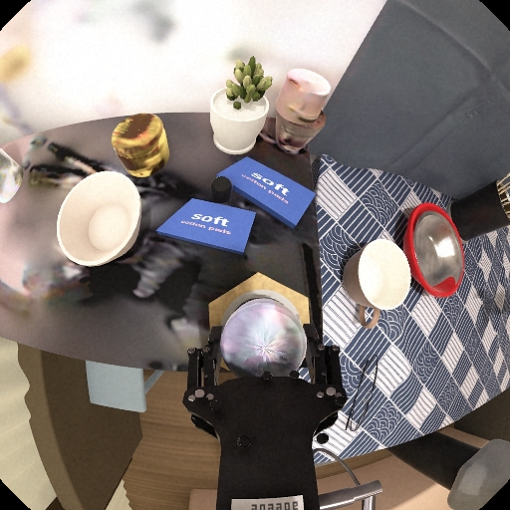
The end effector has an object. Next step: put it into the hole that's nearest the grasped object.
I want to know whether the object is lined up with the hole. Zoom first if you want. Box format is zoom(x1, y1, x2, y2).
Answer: zoom(170, 260, 310, 400)
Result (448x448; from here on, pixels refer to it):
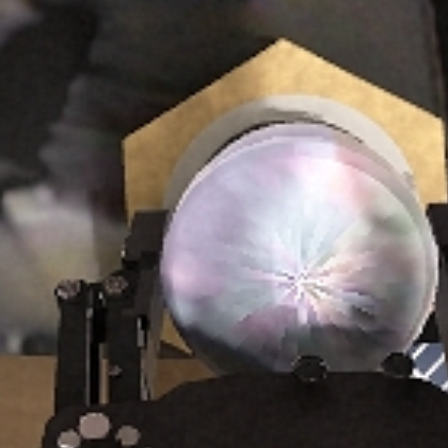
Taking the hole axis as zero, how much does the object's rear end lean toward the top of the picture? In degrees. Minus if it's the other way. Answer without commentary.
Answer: -7
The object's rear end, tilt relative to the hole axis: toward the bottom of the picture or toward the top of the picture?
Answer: Down
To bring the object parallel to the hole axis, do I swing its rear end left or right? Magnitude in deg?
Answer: Right, 10°
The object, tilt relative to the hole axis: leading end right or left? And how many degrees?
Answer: Right, 10°
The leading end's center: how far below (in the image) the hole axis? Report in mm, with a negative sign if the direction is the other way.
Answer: 0
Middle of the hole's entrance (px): (295, 225)
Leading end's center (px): (297, 228)
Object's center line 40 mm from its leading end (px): (299, 268)
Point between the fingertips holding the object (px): (298, 231)
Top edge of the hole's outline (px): (295, 116)
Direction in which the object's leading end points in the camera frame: [0.02, 0.10, 0.99]
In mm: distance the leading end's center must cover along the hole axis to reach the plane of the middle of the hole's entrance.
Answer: Hard to tell when looking along the axis: roughly 0 to 9 mm. A side view would settle it.
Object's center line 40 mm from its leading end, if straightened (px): (331, 247)
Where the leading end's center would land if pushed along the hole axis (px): (292, 226)
